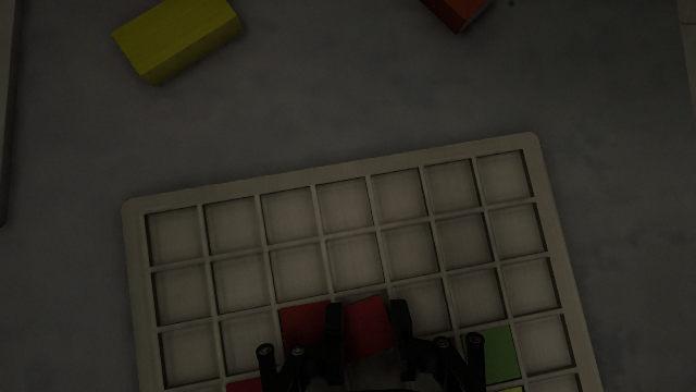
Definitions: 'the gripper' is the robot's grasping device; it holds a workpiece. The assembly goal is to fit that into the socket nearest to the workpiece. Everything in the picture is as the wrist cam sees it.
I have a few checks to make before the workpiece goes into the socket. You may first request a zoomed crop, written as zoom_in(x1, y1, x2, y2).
zoom_in(280, 252, 420, 392)
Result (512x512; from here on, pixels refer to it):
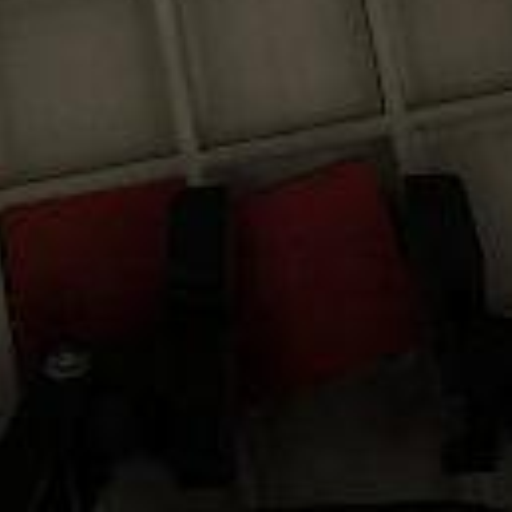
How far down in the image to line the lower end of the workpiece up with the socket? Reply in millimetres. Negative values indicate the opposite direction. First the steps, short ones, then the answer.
Leading end at [307, 274], socket at [315, 250]
Gap along the axis ≈ 3.4 mm
Pushed straight in, it lands at [305, 268]
Its miss has a component of 17.2 px down in the image
Scale that way ≈ 7.56 px/mm
Offset = 17.2 / 7.56 = 2.3 mm
Answer: -2.3
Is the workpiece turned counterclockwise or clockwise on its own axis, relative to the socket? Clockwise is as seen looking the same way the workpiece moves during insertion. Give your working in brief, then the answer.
Across its leading end, its midline runs from [217, 306] to [397, 241]
Matched to the socket, that would run from [213, 291] to [401, 256]
So it's rolled about 9° counterclockwise
Answer: Counterclockwise
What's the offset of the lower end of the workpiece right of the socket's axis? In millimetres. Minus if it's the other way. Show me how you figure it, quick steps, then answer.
Leading end at [307, 274], socket at [315, 250]
Gap along the axis ≈ 3.4 mm
Pushed straight in, it lands at [305, 268]
Its miss has a component of 10.3 px left
Scale that way ≈ 7.26 px/mm
Offset = 10.3 / 7.26 = 1.4 mm
Answer: -1.4
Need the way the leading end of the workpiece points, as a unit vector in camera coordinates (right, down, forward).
[0.00, 0.04, 1.00]
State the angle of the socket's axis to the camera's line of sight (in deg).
13
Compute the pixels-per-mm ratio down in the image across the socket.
7.5
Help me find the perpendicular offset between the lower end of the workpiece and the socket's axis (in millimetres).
2.7
